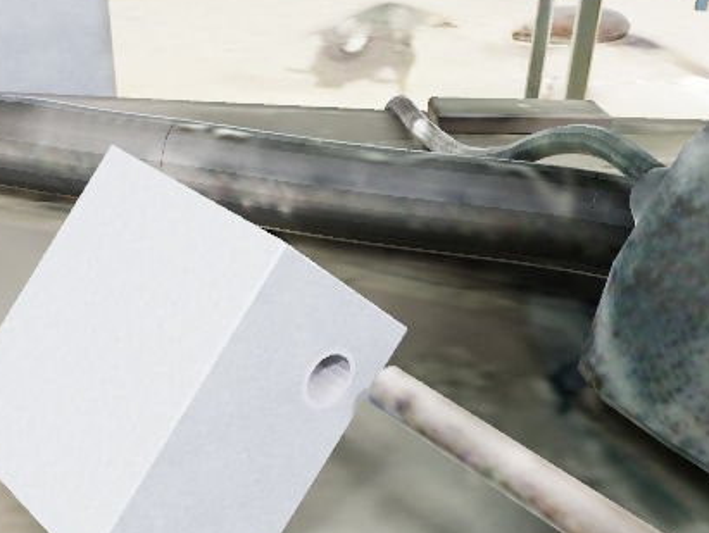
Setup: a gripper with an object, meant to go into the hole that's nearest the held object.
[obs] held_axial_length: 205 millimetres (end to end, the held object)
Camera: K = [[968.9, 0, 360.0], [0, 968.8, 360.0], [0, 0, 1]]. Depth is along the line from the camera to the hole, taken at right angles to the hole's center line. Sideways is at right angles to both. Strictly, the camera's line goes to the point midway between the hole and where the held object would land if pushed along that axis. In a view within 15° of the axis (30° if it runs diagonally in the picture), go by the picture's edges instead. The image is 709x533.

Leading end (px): (382, 384)
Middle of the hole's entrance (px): (328, 379)
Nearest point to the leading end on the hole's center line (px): (364, 402)
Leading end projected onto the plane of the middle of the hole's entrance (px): (346, 361)
